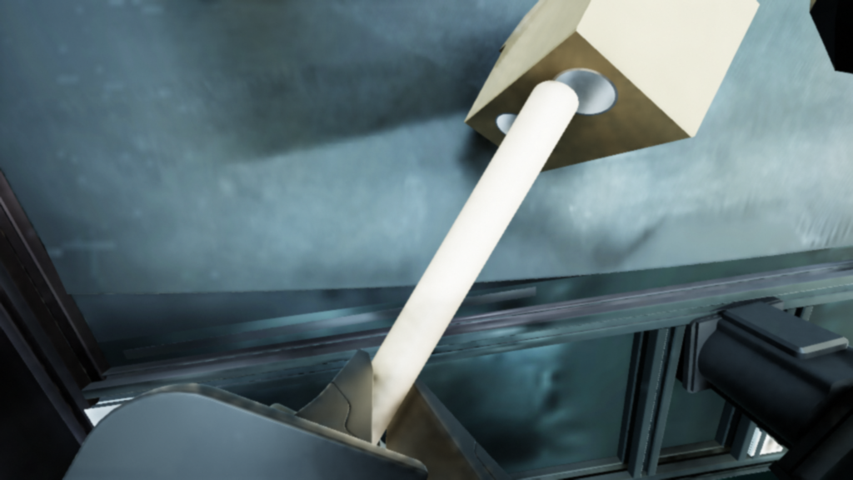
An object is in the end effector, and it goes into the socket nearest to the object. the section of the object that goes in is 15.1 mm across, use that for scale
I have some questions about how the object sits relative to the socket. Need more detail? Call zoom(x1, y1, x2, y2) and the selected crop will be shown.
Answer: zoom(410, 0, 660, 250)
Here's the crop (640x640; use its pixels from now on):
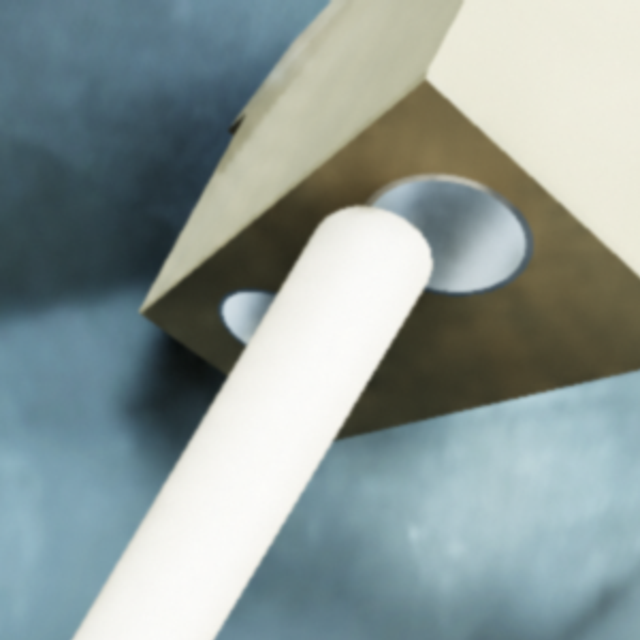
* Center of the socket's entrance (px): [441, 240]
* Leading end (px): [379, 240]
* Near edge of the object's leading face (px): [395, 204]
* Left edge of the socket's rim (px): [367, 213]
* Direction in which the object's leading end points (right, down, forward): [0.50, -0.87, -0.02]
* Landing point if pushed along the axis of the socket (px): [384, 229]

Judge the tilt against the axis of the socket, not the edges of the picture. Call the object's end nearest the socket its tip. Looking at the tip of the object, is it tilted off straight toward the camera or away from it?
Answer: Toward

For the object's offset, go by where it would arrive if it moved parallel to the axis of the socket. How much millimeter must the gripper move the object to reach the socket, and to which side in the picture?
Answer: 6.4 mm to the right

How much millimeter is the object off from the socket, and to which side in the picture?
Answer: 6.4 mm to the left

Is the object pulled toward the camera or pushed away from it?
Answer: pushed

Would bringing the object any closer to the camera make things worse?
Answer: No
